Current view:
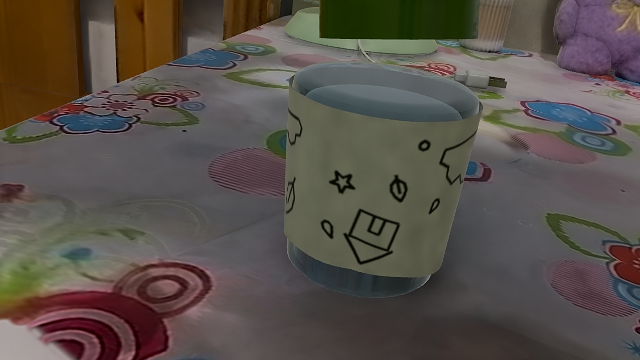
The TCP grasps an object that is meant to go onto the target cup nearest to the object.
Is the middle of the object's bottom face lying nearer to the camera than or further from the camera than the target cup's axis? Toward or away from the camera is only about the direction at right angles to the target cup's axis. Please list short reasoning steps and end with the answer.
Leading end at (397, 37), target cup at (386, 81)
Gap along the axis ≈ 15.7 mm
Pushed straight on, it lands at (389, 84)
Its miss has a component of 2.4 px nearer to the camera
Scale that way ≈ 0.68 px/mm
Offset = 2.4 / 0.68 = 3.5 mm
Answer: nearer
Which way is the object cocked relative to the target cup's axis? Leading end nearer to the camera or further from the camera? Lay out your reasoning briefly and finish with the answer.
If it were straight, the object would be seen about 81° from end-on
It's seen about 89° from end-on
Its top leans 89 - 81 = 8° further from the camera, so its leading end points nearer to the camera
Answer: nearer
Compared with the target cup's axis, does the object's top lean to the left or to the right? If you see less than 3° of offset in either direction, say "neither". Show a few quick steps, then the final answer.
Leading end at (397, 37)
10 mm back along its center line: (398, 6)
If it were straight, that would be at (402, 6)
The difference has a component of 3.9 px to the left
At about 3.07 px/mm, that's 3.9 / 3.07 = 1.3 mm
Its top leans asin(1.3 / 10) = 7° that way, so its leading end points to the right
Answer: left
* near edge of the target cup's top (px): (382, 105)
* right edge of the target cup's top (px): (478, 94)
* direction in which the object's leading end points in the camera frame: [0.00, 0.97, 0.26]
